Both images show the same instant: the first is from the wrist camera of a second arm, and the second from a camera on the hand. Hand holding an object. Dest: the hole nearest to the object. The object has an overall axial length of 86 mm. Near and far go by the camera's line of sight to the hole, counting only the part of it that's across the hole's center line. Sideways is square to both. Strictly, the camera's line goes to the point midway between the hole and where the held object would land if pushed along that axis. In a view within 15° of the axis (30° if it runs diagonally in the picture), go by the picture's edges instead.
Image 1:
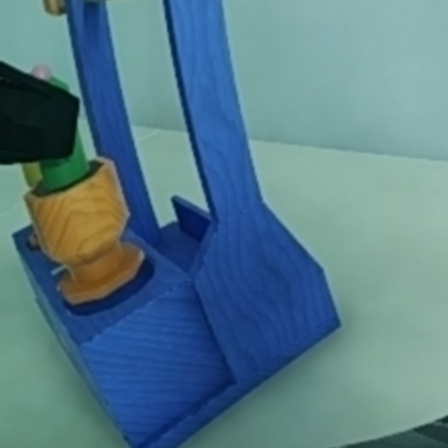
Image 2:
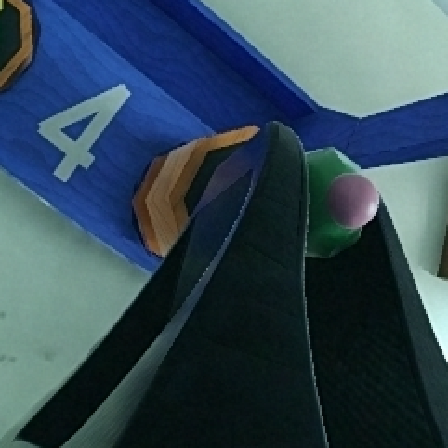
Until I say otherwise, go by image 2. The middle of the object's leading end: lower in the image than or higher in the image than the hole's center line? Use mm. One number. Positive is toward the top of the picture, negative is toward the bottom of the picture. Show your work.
Leading end at (192, 208), hole at (196, 208)
Gap along the axis ≈ 3.2 mm
Pushed straight in, it lands at (188, 208)
Its miss has a component of 0.8 px toward the top of the picture
Scale that way ≈ 2.8 px/mm
Offset = 0.8 / 2.8 = 0.3 mm
Answer: 0.3
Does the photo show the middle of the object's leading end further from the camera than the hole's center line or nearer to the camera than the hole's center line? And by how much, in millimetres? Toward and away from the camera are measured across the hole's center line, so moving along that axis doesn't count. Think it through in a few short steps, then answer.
Image 2: leading end at (192, 208), hole at (196, 208)
Image 1: leading end at (102, 276), hole at (109, 283)
Let g be the gap along the axis, d the offset away from image 2's camera, and s the offset downward in image 2
s ≈ -0.3 mm
In image 2 it looks -1.6 mm out along the axis: 0.36 g + 0.93 d = -1.6
In image 1 it looks 3.8 mm out along the axis: 0.93 g - 0.26 d - 0.25 s = 3.8
Solving: g = 3.2 mm, d = -3.0 mm
Answer: nearer, 3.0 mm
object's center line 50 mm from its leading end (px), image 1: (61, 158)
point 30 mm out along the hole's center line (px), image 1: (83, 214)
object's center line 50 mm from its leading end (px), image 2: (264, 205)
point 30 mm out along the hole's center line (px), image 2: (233, 207)
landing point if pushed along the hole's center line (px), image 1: (104, 283)
